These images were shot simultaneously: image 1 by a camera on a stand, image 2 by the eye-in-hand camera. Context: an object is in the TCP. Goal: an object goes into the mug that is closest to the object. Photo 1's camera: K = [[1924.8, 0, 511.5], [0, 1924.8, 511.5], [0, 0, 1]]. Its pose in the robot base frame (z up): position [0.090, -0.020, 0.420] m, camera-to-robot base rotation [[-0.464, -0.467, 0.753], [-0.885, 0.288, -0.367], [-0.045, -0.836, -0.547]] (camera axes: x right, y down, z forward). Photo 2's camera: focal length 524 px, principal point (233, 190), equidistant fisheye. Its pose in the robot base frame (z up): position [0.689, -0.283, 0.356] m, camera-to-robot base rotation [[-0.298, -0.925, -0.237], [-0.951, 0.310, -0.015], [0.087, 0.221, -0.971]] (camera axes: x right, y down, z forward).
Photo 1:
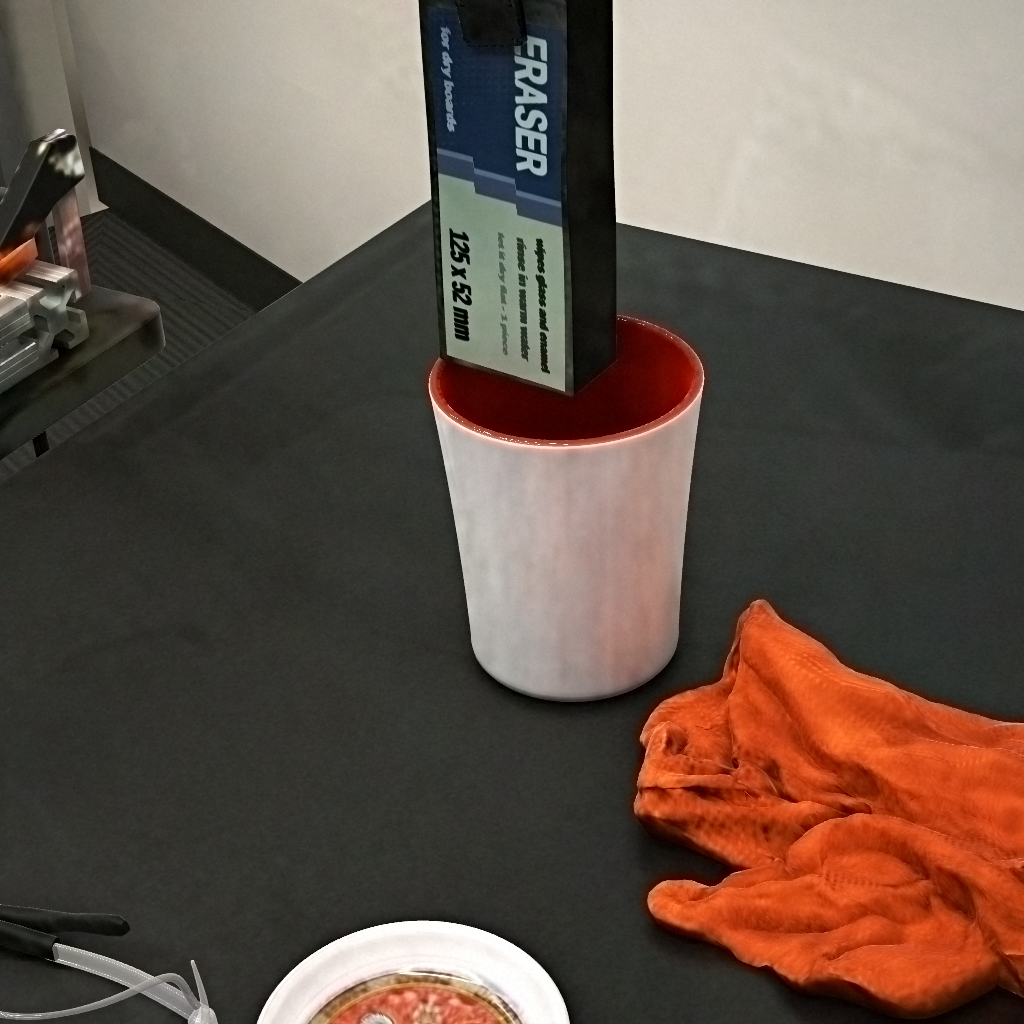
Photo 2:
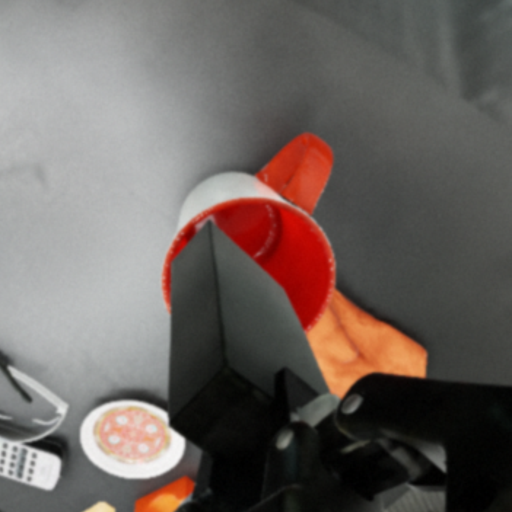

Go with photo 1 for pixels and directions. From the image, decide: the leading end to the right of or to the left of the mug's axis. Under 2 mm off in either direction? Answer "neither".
Left
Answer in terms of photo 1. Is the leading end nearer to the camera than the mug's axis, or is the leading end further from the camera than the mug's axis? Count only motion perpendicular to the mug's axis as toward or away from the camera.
Further
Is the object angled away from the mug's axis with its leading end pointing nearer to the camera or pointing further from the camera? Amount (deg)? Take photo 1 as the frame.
0 degrees
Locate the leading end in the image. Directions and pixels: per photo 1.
(527, 359)
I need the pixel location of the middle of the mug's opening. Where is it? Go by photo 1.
(565, 373)
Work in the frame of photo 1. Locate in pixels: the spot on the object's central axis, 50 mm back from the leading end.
(521, 220)
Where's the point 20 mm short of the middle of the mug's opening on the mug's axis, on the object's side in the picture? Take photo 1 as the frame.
(563, 318)
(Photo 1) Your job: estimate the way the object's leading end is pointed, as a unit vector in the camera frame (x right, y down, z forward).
[0.04, 0.83, 0.55]
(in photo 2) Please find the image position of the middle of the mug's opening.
(250, 283)
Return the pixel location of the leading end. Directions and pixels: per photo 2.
(228, 274)
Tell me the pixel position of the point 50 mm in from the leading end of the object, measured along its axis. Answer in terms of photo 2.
(238, 319)
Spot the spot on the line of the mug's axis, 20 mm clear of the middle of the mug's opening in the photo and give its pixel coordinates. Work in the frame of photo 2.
(255, 299)
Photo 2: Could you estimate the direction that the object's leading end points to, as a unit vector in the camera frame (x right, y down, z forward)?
[-0.09, -0.22, 0.97]
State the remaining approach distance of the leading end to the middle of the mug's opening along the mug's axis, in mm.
3.1 mm
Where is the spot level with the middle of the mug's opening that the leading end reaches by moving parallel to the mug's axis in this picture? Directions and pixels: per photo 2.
(227, 271)
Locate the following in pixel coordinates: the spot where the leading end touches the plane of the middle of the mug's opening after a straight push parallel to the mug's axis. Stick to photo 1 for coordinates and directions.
(527, 368)
